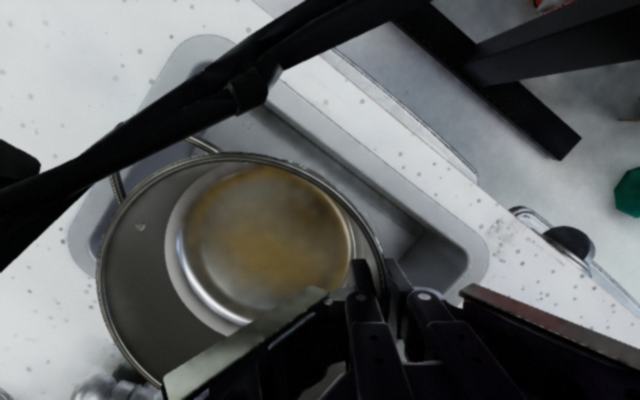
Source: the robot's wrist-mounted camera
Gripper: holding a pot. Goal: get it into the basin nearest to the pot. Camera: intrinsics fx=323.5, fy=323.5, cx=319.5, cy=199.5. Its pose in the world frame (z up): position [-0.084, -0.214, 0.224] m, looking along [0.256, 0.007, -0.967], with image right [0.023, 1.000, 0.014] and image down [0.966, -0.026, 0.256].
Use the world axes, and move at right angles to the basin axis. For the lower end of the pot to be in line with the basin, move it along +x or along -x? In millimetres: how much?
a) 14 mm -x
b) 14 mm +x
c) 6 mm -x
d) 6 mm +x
b

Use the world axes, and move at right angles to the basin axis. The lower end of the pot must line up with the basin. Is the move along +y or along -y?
+y

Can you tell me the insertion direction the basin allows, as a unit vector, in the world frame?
[0.00, 0.00, -1.00]

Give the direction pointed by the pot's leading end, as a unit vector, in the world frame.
[0.03, 0.06, -1.00]

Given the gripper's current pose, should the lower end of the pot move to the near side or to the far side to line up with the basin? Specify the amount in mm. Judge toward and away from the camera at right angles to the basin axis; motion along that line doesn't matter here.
Far side, 11 mm

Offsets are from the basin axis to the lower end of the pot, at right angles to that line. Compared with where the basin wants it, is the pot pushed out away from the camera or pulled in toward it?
Pulled in

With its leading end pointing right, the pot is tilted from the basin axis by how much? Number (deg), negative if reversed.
4

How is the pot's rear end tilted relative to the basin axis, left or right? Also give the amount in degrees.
Left, 4°

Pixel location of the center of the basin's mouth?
[281, 255]

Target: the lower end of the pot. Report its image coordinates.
[268, 248]

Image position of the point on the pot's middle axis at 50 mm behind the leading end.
[247, 287]

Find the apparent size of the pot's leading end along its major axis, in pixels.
164 px

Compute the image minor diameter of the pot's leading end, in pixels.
151 px

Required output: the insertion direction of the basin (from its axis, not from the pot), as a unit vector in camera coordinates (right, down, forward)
[-0.01, -0.26, 0.97]

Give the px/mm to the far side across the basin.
1.3

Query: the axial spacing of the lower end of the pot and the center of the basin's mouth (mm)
19 mm

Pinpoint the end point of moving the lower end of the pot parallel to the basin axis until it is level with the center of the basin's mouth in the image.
[272, 237]

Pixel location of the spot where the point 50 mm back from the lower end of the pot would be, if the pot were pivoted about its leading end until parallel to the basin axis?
[254, 290]
